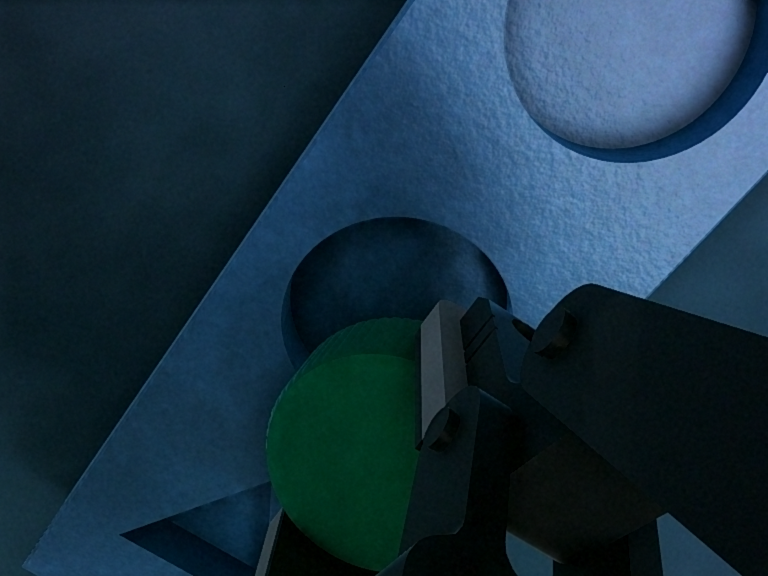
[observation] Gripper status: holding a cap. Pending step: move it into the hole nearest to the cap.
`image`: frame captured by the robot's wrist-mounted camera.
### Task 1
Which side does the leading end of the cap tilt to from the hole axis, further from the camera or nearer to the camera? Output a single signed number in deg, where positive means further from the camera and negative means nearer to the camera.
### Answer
6.7
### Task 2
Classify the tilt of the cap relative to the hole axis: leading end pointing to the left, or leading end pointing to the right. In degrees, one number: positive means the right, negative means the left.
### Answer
10.0
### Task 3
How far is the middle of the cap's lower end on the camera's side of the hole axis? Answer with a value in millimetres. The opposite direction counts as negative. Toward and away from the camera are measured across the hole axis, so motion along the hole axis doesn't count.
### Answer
-17
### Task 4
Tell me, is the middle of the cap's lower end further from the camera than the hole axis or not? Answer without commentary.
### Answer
Yes
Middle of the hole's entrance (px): [396, 327]
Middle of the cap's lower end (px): [400, 424]
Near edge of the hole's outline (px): [401, 216]
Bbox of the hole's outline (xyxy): [281, 217, 512, 425]
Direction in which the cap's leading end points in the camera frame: [0.21, -0.27, 0.94]
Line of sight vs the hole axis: 26.2°
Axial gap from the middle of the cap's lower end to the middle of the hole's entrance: 6 mm
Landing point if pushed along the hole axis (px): [400, 406]
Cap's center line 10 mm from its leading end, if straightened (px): [398, 456]
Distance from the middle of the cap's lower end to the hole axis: 17 mm
